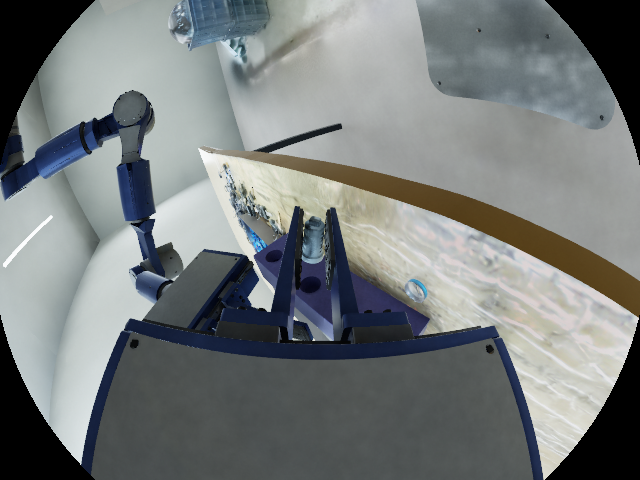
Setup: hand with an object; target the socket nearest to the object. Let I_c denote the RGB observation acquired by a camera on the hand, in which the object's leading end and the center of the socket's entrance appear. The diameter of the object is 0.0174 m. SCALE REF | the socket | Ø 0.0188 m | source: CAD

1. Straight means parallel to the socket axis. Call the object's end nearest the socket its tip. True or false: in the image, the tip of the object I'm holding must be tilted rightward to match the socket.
True
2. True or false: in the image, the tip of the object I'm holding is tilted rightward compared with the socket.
False
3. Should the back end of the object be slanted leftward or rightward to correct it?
It should be slanted leftward.
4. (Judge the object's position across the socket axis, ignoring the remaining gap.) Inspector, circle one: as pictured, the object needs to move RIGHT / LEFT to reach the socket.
Left
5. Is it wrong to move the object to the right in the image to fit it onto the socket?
Yes
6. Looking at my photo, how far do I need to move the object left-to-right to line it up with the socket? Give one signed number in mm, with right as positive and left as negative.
-7.5 mm
